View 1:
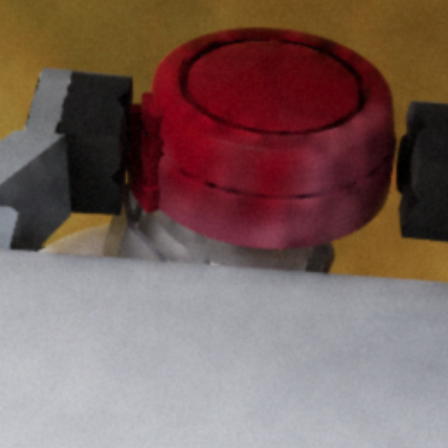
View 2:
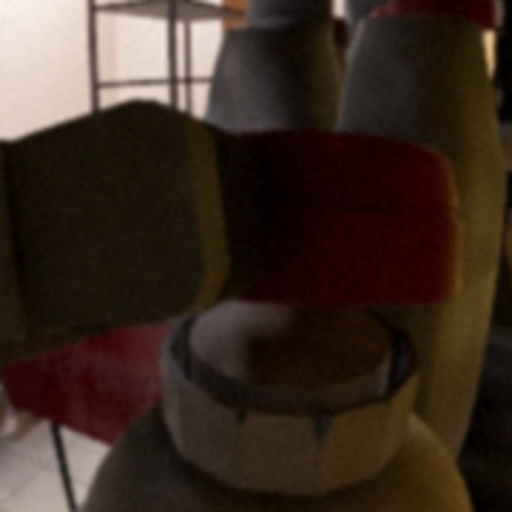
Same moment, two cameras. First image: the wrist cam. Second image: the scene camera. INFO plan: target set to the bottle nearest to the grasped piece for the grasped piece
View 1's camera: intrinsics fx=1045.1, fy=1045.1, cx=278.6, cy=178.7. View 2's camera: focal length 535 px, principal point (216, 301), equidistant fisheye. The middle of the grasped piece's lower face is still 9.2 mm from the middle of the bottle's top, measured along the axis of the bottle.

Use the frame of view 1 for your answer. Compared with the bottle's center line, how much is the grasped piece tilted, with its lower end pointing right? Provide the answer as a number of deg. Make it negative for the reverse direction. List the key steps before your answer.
Lower end at (259, 172)
10 mm back along its center line: (263, 124)
If it were straight, that would be at (278, 124)
The difference has a component of 13.8 px left
At about 5.88 px/mm, that's 13.8 / 5.88 = 2.3 mm
Its top leans asin(2.3 / 10) = 13° that way, so its lower end points right
So: +13

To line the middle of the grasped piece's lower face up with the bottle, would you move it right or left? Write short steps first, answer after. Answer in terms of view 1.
Lower end at (259, 172), bottle at (233, 216)
Gap along the axis ≈ 9.2 mm
Pushed straight on, it lands at (242, 213)
Its miss has a component of 7.6 px right
Scale that way ≈ 5.6 px/mm
Offset = 7.6 / 5.6 = 1.4 mm
So: Left

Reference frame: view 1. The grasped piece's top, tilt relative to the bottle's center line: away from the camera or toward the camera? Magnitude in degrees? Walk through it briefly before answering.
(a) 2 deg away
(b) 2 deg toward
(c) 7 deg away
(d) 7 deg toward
Lower end at (259, 172)
10 mm back along its center line: (263, 124)
If it were straight, that would be at (278, 124)
The difference has a component of 3.1 px toward the camera
At about 2.67 px/mm, that's 3.1 / 2.67 = 1.2 mm
Its top leans asin(1.2 / 10) = 7° that way, so its lower end points away from the camera
So: d

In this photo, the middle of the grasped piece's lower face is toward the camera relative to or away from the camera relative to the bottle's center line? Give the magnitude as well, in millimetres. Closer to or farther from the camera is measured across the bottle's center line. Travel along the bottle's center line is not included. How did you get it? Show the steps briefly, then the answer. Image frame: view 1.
View 1: lower end at (259, 172), bottle at (233, 216)
View 2: lower end at (301, 282), bottle at (290, 333)
Let g be the gap along the axis, d the offset away from view 1's camera, and s the offset to the right in view 1
s ≈ 1.4 mm
In view 1 it looks 8.8 mm out along the axis: 0.84 g + 0.54 d = 8.8
In view 2 it looks 1.2 mm across the axis (right is positive): 0.9 d - 0.44 s = 1.2
Solving: g = 9.2 mm, d = 2.0 mm
So: Away, 2.0 mm
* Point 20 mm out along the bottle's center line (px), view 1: (270, 122)
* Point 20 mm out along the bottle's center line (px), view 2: (295, 204)
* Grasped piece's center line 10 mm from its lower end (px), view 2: (303, 212)
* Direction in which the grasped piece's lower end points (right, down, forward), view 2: [-0.02, 0.99, 0.15]
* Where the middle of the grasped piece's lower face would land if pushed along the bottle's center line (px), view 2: (298, 339)

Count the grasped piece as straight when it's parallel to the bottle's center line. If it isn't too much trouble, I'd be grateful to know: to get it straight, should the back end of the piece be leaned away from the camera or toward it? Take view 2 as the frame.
Toward

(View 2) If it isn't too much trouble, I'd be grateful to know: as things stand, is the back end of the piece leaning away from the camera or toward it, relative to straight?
Away
